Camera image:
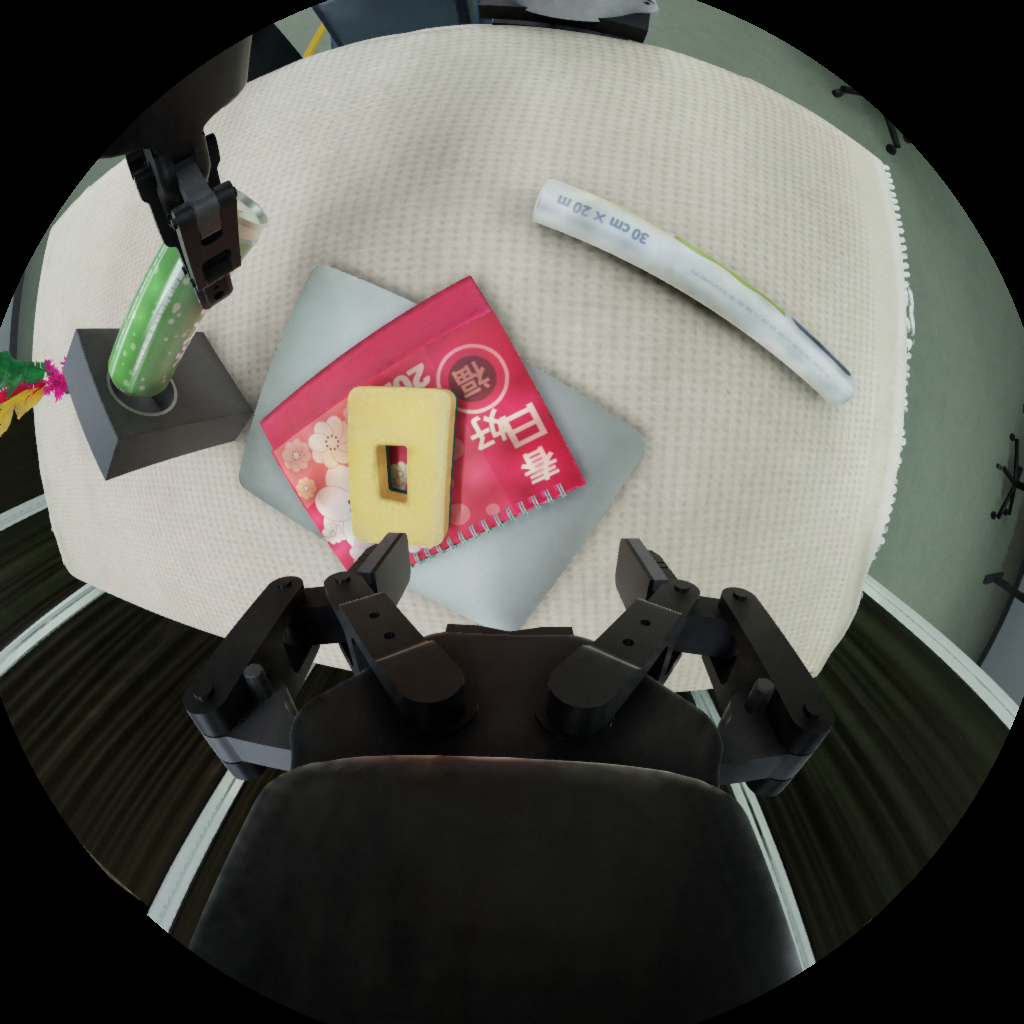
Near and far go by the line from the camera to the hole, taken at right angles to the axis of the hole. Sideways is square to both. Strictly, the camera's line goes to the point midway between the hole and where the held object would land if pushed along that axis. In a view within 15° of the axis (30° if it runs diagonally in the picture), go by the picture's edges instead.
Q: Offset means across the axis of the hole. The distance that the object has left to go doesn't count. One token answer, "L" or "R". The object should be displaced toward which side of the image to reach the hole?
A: R
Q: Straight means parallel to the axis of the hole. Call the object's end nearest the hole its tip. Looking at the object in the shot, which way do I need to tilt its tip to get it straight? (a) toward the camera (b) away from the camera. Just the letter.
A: a
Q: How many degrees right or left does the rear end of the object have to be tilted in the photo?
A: 2° right.
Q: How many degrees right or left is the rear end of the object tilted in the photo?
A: 2° left.
